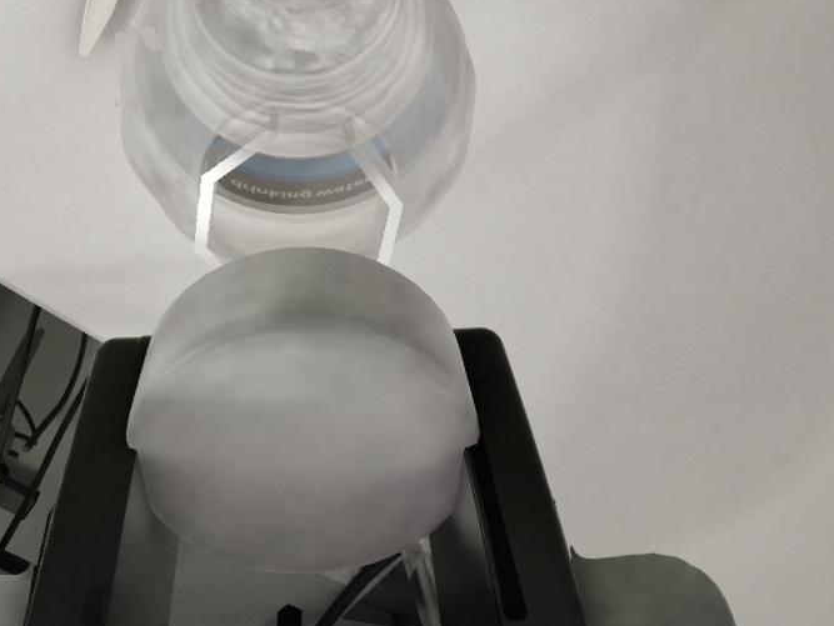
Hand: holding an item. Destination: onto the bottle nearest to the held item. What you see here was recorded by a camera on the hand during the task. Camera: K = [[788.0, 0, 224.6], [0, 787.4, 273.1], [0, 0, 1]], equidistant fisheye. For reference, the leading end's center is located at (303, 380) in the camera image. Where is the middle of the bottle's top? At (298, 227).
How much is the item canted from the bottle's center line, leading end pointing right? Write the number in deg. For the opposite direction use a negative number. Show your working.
Leading end at (303, 380)
10 mm back along its center line: (302, 453)
If it were straight, that would be at (303, 454)
The difference has a component of 0.4 px left
At about 11.92 px/mm, that's 0.4 / 11.92 = 0.0 mm
Its back end leans asin(0.0 / 10) = 0° that way
Answer: 0

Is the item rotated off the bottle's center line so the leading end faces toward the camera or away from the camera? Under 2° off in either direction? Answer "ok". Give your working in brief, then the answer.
Leading end at (303, 380)
10 mm back along its center line: (302, 453)
If it were straight, that would be at (303, 454)
The difference has a component of 0.5 px toward the camera
At about 8.53 px/mm, that's 0.5 / 8.53 = 0.1 mm
Its back end leans asin(0.1 / 10) = 1° that way, so its leading end points away from the camera
Answer: ok

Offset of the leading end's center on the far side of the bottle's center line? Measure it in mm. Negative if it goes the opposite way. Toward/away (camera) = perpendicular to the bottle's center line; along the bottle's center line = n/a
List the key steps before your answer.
Leading end at (303, 380), bottle at (298, 227)
Gap along the axis ≈ 20.9 mm
Pushed straight on, it lands at (303, 267)
Its miss has a component of 40.2 px away from the camera
Scale that way ≈ 7.65 px/mm
Offset = 40.2 / 7.65 = 5.3 mm
Answer: 5.3

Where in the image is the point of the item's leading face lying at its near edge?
(303, 240)

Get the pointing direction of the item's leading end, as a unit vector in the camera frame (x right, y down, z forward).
[0.08, -0.51, 0.86]

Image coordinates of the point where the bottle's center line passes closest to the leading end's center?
(298, 334)
